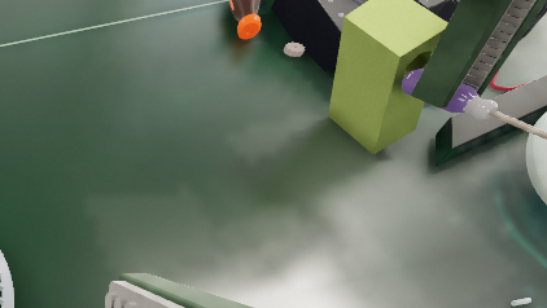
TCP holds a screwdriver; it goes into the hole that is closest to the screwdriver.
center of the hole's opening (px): (417, 64)
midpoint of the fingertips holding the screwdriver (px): (447, 91)
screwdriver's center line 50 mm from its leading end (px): (474, 105)
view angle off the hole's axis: 61°
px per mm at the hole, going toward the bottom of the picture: 2.1
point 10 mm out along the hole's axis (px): (428, 71)
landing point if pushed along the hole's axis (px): (405, 75)
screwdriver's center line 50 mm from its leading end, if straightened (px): (464, 119)

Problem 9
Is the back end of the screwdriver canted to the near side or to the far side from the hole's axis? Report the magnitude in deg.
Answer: near side, 5°

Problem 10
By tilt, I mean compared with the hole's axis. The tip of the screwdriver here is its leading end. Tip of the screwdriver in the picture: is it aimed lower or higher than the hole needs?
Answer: lower

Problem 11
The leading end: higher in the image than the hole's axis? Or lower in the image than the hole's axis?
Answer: lower
